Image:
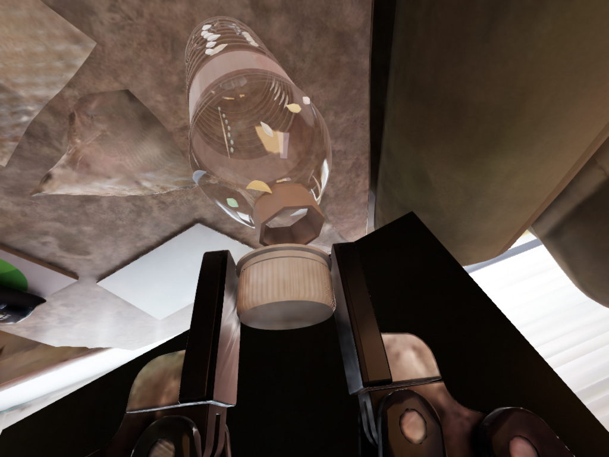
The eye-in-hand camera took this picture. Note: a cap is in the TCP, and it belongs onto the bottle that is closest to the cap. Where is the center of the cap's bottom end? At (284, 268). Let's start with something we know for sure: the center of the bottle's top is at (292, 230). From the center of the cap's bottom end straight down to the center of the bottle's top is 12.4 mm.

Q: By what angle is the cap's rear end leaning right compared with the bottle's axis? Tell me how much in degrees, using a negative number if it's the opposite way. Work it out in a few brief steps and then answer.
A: Leading end at (284, 268)
10 mm back along its center line: (286, 298)
If it were straight, that would be at (293, 295)
The difference has a component of 7.9 px left
At about 3.37 px/mm, that's 7.9 / 3.37 = 2.3 mm
Its rear end leans asin(2.3 / 10) = 13° that way, so its leading end points right
Final answer: -13
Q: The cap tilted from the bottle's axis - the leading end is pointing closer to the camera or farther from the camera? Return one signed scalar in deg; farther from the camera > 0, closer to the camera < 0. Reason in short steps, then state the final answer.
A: Leading end at (284, 268)
10 mm back along its center line: (286, 298)
If it were straight, that would be at (293, 295)
The difference has a component of 1.1 px farther from the camera
At about 1.54 px/mm, that's 1.1 / 1.54 = 0.7 mm
Its rear end leans asin(0.7 / 10) = 4° that way, so its leading end points closer to the camera
Final answer: -4
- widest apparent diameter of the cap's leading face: 96 px
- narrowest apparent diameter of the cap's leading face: 44 px
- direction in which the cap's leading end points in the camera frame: [-0.09, -0.81, 0.58]
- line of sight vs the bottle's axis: 50°
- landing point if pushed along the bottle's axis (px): (275, 239)
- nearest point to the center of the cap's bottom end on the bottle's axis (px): (303, 258)
